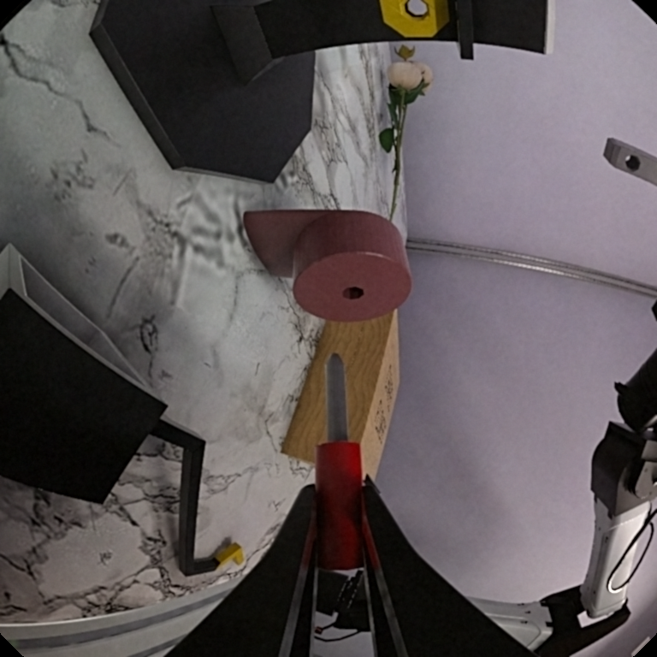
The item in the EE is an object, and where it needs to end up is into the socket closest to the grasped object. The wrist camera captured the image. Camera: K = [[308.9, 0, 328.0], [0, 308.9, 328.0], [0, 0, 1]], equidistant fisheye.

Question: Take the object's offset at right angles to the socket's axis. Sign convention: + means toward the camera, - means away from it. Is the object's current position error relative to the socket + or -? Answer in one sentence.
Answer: The error is +.

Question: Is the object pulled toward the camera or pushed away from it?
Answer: pulled

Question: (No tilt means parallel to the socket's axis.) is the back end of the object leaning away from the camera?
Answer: no

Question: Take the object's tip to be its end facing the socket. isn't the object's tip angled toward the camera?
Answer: no

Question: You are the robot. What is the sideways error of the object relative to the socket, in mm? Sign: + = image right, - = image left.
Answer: -9 mm

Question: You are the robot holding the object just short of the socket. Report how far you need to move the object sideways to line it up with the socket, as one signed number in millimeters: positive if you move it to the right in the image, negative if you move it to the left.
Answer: +9 mm
